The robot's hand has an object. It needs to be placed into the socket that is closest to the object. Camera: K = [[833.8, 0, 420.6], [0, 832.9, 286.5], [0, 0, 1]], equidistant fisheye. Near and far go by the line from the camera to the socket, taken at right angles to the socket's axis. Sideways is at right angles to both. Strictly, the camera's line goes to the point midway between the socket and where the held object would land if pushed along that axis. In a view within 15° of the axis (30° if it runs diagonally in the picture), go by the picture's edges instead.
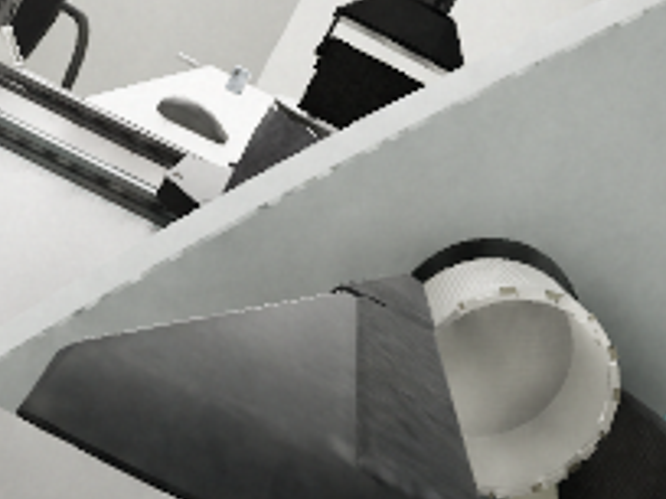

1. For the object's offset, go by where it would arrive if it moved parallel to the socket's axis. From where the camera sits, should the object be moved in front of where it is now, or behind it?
in front
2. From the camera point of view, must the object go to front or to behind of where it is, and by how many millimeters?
To front, 1 mm
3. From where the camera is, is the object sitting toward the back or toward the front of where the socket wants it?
back
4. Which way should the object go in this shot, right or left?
It should go right.
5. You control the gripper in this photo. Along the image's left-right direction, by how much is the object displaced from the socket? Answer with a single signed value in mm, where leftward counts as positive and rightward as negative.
+1 mm
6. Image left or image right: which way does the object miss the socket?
Image left
